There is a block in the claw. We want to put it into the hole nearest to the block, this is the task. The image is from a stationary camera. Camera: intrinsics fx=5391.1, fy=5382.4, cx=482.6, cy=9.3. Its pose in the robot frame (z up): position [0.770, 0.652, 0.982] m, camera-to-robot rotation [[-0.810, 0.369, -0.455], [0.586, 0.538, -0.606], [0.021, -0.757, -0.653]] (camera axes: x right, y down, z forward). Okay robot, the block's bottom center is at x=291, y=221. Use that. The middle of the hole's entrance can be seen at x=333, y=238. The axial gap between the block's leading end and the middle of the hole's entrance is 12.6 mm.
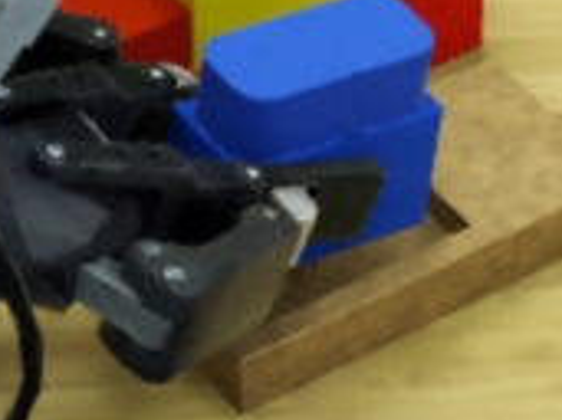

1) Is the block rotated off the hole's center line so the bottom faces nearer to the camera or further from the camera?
nearer
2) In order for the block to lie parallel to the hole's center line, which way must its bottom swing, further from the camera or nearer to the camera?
further
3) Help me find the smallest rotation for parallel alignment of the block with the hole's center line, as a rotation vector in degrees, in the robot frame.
[1, 8, 0]
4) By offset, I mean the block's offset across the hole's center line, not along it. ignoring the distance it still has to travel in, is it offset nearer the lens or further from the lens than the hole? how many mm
nearer the lens, 7.0 mm
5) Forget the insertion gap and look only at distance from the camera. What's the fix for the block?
Move it away from the camera.
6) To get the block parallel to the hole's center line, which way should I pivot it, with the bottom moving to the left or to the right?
right
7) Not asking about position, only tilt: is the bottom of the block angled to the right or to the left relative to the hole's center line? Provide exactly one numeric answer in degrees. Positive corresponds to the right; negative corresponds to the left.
-7.1
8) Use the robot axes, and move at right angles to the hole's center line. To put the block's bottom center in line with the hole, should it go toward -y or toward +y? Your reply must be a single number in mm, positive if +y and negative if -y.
0.5
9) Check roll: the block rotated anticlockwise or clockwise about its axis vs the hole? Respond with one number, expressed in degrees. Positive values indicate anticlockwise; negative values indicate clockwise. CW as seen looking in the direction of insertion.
-1.0
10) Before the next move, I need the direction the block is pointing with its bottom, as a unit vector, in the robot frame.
[0.14, -0.02, -0.99]
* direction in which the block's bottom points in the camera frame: [-0.14, 0.79, 0.59]
